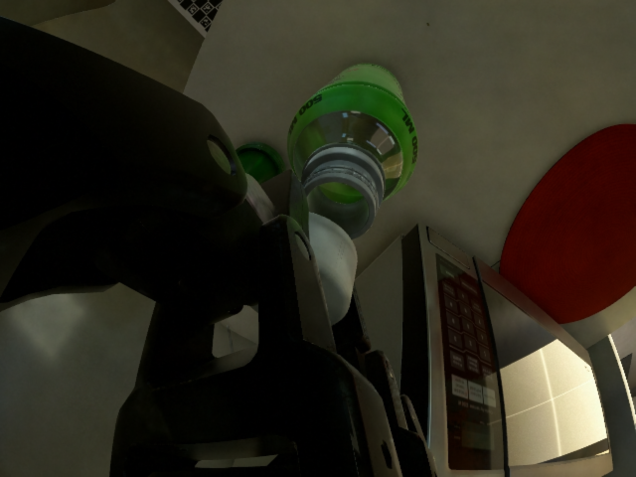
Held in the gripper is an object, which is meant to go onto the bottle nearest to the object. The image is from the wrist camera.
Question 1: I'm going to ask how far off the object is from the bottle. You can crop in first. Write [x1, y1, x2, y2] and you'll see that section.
[220, 170, 430, 380]
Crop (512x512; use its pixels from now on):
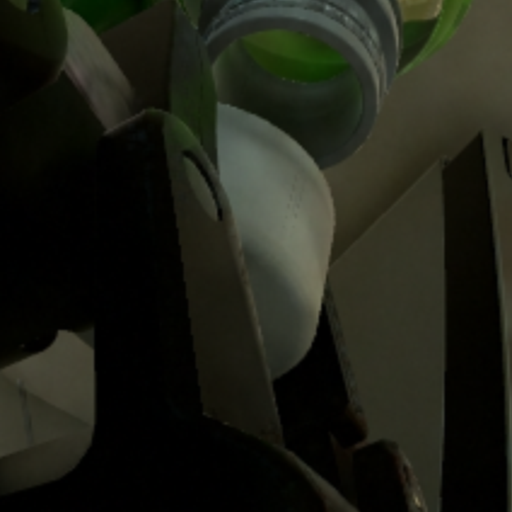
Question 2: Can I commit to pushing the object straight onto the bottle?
No. Shift the object 5.2 mm to the right and 4.4 mm toward the viewer. Then slide it straight on.
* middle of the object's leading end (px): (209, 201)
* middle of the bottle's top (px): (283, 101)
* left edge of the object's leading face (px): (90, 162)
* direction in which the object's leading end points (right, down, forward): [0.21, -0.63, 0.75]
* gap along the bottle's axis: 17.8 mm
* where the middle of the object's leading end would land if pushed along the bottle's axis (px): (239, 115)
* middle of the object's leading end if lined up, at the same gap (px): (260, 187)
